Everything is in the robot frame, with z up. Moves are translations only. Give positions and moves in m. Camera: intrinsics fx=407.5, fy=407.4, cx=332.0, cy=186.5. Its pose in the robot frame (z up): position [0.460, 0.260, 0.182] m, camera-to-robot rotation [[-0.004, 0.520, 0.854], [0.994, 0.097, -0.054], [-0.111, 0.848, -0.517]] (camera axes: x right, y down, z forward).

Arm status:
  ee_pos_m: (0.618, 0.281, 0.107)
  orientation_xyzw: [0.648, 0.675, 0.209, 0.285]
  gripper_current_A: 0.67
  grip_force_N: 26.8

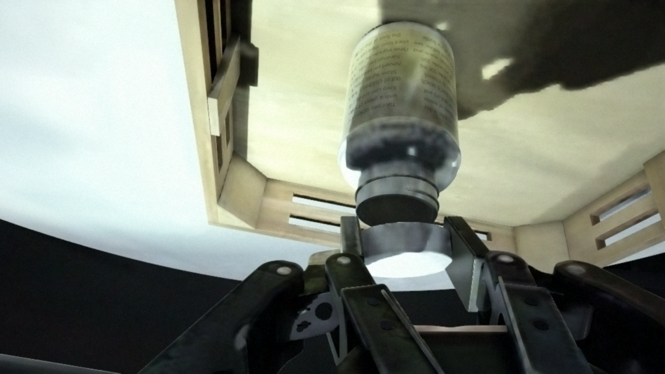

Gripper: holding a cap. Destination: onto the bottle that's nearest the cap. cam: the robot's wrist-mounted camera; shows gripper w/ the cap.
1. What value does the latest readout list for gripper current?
0.67 A
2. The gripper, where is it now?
(0.618, 0.281, 0.107)
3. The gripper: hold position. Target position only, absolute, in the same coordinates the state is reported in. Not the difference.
(0.618, 0.281, 0.107)
